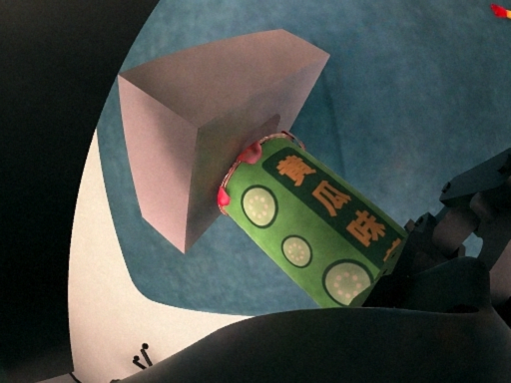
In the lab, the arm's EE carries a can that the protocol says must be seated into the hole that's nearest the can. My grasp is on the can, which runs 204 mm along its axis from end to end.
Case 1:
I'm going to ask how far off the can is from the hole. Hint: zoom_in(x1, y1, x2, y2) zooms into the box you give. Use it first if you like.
zoom_in(100, 80, 360, 340)
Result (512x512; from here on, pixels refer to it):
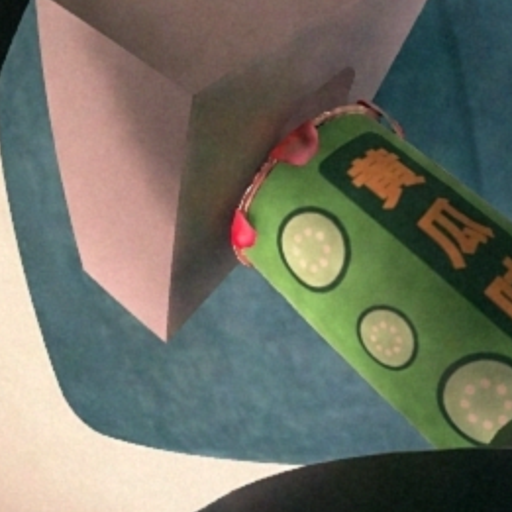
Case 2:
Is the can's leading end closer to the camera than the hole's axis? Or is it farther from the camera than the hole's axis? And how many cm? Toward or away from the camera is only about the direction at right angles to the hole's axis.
Hard to tell from this view: somewhere between 0.6 cm closer and 0.8 cm farther. I'd look again from closer, or from another side.
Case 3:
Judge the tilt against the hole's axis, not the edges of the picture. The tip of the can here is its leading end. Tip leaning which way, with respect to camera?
Away from the camera.
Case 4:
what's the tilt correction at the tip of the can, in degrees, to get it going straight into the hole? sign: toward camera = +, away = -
+20°
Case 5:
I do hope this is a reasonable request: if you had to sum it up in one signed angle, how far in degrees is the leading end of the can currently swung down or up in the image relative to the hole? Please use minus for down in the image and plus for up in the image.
+4°
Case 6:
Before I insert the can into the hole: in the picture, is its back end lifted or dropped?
Dropped
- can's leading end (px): [313, 188]
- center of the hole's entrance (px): [296, 152]
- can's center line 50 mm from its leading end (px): [424, 284]
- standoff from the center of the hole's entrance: 1.3 cm
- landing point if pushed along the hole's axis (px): [283, 166]
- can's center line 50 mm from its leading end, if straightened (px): [431, 274]
